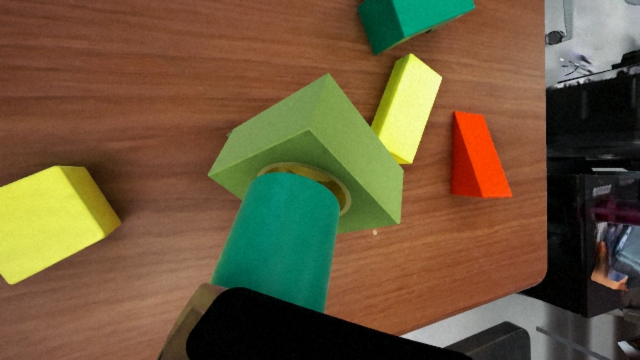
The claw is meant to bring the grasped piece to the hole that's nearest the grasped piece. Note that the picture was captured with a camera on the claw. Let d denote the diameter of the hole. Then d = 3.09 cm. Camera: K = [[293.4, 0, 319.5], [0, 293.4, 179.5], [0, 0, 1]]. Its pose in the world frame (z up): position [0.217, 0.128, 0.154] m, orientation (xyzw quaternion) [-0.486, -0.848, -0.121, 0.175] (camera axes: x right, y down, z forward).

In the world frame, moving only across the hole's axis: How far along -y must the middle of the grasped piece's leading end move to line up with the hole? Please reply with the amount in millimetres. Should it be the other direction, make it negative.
-4.9
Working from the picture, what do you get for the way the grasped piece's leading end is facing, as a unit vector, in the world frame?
[-0.87, -0.02, -0.50]
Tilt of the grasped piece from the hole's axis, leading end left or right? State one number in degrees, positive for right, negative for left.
-2
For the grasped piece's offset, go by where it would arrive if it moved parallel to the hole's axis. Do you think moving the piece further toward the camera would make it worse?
Yes
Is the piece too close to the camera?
Yes.
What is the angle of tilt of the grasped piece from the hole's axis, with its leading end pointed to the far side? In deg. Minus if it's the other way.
1
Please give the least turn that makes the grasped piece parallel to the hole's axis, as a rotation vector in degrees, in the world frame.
[1, 2, -1]
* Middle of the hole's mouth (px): (302, 194)
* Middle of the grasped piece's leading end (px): (293, 201)
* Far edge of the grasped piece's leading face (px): (287, 222)
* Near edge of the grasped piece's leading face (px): (302, 173)
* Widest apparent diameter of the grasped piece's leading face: 95 px
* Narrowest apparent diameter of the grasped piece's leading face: 50 px
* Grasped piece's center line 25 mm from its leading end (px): (271, 278)
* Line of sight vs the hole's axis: 58°
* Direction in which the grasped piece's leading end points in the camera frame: [0.18, -0.78, 0.60]
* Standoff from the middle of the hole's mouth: 7.8 mm
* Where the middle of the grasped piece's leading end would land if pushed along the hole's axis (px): (300, 181)
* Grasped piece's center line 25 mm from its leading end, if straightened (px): (268, 278)
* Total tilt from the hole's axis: 2°
